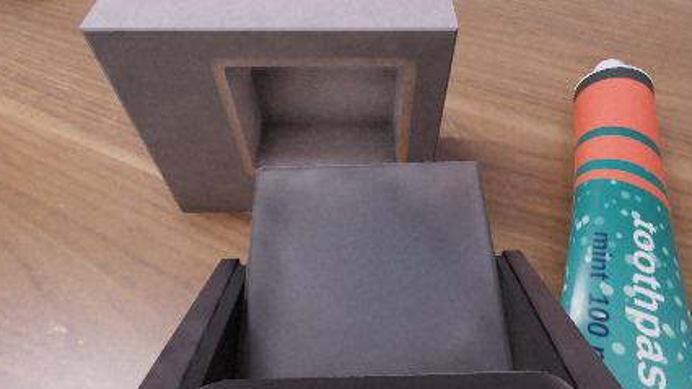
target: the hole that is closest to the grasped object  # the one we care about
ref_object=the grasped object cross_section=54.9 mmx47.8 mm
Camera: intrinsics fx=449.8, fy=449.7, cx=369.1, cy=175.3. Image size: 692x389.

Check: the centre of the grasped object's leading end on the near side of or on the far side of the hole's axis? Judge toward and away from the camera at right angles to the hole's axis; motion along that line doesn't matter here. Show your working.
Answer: Leading end at (369, 204), hole at (320, 123)
Gap along the axis ≈ 38.7 mm
Pushed straight in, it lands at (367, 112)
Its miss has a component of 13.2 px to the near side
Scale that way ≈ 2.08 px/mm
Offset = 13.2 / 2.08 = 6.3 mm
Answer: near side
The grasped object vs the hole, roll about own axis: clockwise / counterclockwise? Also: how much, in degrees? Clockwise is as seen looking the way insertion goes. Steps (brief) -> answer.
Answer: Across its leading end, its midline runs from (274, 207) to (463, 201)
Matched to the hole, that would run from (274, 206) to (462, 202)
So it's rolled about 1° counterclockwise
Answer: counterclockwise, 1 deg
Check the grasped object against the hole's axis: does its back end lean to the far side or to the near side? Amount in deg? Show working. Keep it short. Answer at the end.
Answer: If it were straight, the grasped object would be seen about 55° from end-on
It's seen about 65° from end-on
Its back end leans 65 - 55 = 10° to the far side, so its leading end points to the near side
Answer: far side, 10 deg
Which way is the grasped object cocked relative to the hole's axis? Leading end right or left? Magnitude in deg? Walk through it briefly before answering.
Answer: Leading end at (369, 204)
30 mm back along its center line: (372, 309)
If it were straight, that would be at (370, 302)
The difference has a component of 3.2 px right
At about 3.93 px/mm, that's 3.2 / 3.93 = 0.8 mm
Its back end leans asin(0.8 / 30) = 2° that way, so its leading end points left
Answer: left, 2 deg
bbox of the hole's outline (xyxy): [222, 66, 405, 169]
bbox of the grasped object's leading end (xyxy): [255, 158, 480, 237]
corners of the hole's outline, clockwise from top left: (222, 66), (405, 66), (396, 168), (253, 169)
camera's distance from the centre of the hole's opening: 16.1 cm
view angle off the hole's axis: 45 deg
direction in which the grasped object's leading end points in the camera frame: [-0.03, -0.87, 0.49]
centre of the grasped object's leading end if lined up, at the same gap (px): (313, 214)
